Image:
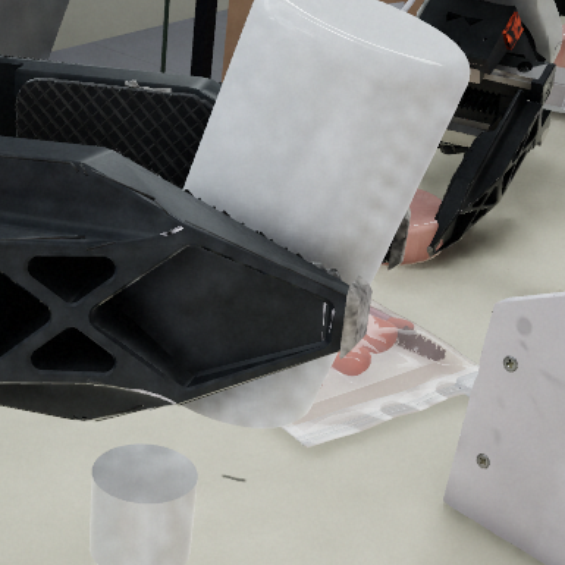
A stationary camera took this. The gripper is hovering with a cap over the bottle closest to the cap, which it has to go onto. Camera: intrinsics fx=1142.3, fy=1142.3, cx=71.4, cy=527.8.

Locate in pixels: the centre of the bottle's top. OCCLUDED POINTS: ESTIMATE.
[145, 467]

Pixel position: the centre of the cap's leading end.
[219, 369]

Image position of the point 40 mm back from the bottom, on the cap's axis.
[359, 44]

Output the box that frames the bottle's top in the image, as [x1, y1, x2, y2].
[91, 438, 197, 498]

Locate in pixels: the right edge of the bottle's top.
[198, 471]

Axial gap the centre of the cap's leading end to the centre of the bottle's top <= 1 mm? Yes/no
No

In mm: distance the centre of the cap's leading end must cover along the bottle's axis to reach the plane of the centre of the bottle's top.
17.6 mm

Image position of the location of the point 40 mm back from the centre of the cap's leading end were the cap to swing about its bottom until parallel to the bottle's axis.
[257, 22]

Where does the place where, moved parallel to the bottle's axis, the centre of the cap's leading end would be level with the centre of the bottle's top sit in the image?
[207, 486]

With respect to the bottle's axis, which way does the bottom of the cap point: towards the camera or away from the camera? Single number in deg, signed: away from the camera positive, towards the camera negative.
1

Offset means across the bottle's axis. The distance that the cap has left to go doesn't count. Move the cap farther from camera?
Yes

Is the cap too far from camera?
No

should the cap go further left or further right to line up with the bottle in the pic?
further left

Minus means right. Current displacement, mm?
-8.5 mm

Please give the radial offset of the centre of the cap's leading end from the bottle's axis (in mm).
9.0 mm
